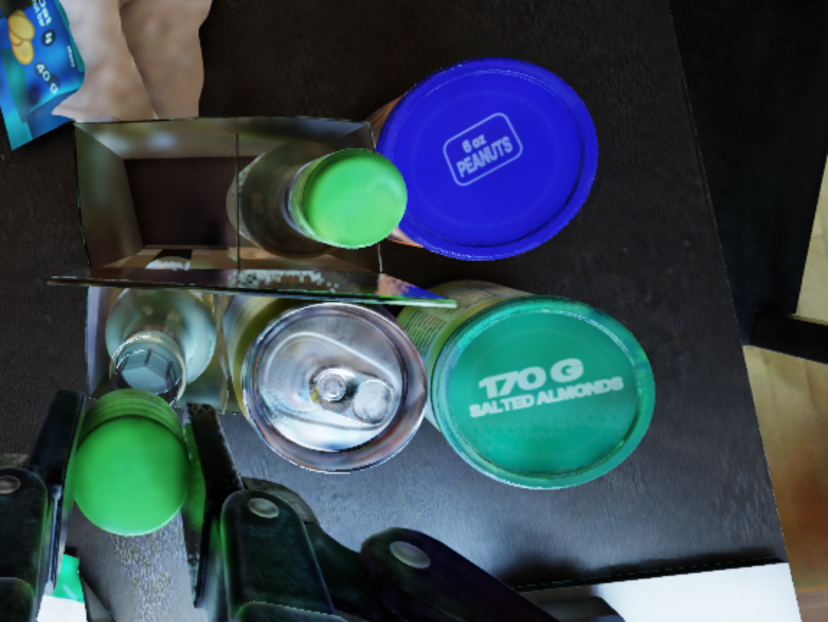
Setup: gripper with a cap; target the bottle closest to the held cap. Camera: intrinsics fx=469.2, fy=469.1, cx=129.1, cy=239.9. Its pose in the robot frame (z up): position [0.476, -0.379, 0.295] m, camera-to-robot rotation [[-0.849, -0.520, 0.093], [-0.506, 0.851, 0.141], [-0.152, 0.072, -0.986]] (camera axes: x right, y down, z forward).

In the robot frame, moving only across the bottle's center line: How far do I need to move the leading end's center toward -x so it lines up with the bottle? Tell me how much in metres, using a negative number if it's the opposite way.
-0.0014
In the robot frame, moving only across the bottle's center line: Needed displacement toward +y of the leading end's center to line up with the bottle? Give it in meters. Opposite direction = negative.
-0.0018
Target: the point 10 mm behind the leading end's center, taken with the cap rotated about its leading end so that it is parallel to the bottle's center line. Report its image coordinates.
x=123, y=462
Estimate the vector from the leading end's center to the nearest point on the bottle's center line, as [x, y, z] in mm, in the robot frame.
[1.4, -1.8, 0.0]
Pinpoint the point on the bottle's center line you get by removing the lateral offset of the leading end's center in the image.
x=129, y=431
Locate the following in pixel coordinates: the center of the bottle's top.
x=140, y=396
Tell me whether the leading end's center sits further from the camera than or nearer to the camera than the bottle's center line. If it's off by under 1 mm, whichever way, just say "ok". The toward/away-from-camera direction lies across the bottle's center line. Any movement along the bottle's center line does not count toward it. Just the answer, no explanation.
further
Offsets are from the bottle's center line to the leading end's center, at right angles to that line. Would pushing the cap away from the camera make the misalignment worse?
Yes
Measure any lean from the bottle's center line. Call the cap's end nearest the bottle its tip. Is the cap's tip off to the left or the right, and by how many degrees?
The left, 7.0°
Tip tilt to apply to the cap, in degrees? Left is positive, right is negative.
-7.0°
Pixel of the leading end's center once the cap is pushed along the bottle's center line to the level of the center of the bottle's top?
x=141, y=404
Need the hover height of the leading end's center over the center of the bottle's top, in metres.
0.0209
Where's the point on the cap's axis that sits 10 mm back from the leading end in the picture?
x=130, y=459
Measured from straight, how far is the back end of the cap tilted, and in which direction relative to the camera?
6.7°, toward the camera
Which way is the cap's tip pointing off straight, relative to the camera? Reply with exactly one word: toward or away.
away
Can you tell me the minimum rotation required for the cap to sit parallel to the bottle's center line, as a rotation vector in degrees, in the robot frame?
[-8, 5, 0]
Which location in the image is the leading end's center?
x=130, y=440
